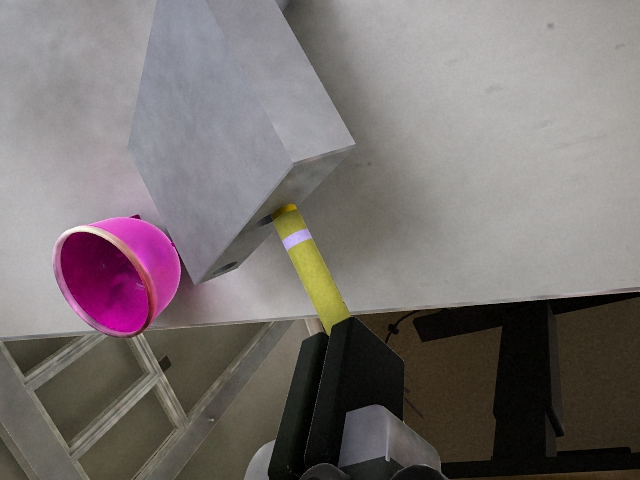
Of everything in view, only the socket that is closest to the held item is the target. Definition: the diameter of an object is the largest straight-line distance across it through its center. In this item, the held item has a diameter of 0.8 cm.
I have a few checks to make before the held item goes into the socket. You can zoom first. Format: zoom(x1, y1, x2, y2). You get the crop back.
zoom(180, 150, 340, 310)
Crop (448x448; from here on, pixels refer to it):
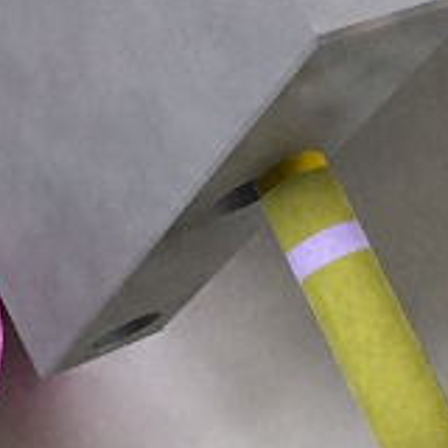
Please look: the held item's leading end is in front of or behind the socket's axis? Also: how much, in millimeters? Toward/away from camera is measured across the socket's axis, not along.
In front, 5 mm
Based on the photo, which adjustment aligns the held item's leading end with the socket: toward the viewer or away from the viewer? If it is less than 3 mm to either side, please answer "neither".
Away
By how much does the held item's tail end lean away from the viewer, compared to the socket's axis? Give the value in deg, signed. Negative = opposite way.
-1.7
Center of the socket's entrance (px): [252, 191]
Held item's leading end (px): [287, 167]
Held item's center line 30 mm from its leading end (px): [421, 439]
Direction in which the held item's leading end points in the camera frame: [-0.44, -0.88, 0.15]
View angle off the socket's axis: 77.6°
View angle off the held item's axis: 75.7°
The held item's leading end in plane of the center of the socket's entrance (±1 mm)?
Yes
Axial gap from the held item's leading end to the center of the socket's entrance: 1 mm
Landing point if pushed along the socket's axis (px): [284, 162]
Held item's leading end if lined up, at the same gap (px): [254, 195]
